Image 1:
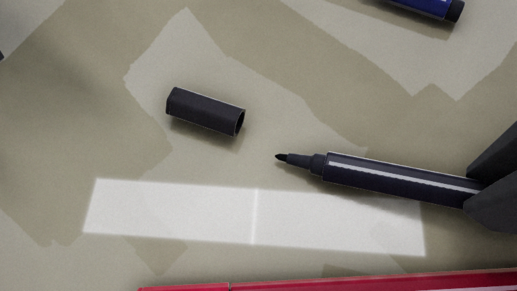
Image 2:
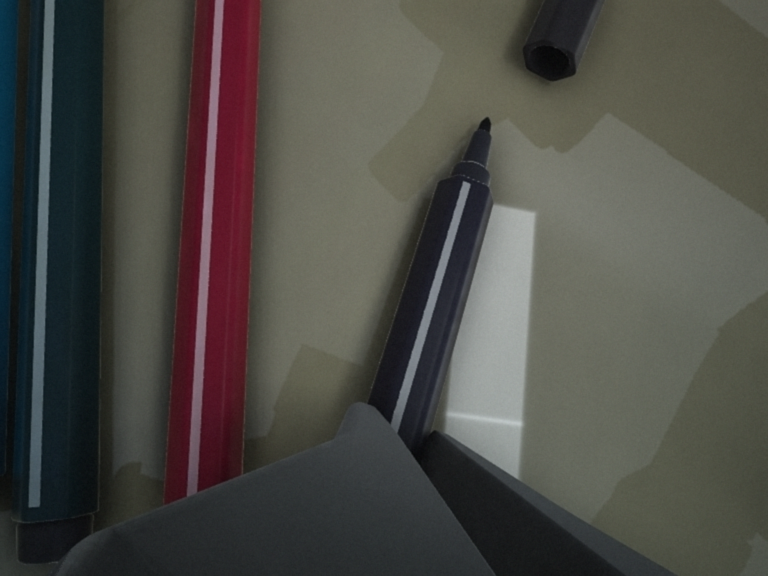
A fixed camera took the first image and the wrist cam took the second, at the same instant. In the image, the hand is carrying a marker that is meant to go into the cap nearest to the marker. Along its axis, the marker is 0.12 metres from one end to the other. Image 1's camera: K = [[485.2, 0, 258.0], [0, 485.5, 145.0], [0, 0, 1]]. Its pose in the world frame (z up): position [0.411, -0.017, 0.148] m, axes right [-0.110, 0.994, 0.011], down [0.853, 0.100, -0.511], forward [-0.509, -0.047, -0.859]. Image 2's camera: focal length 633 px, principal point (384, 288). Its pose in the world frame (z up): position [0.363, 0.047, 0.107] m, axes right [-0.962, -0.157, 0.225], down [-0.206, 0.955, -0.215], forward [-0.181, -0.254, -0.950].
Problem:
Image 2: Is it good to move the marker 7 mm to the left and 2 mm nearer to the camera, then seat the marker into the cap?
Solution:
No. That move goes the wrong way. Swing the marker's tail end 6° to the left and 5° further from the camera, pivoting on its leading end. Shift the marker 7 mm to the right and 2 mm nearer to the camera. Then push it straight in.
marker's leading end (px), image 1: (274, 155)
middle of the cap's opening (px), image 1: (239, 122)
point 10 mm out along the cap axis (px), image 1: (266, 131)
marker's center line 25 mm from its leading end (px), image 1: (347, 170)
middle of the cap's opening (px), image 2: (548, 61)
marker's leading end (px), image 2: (487, 117)
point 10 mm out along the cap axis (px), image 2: (532, 101)
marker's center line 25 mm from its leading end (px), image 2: (455, 226)
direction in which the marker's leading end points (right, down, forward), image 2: [0.29, -0.88, 0.38]
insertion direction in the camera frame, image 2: [0.40, -0.87, 0.29]
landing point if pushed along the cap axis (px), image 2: (515, 56)
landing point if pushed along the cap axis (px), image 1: (233, 141)
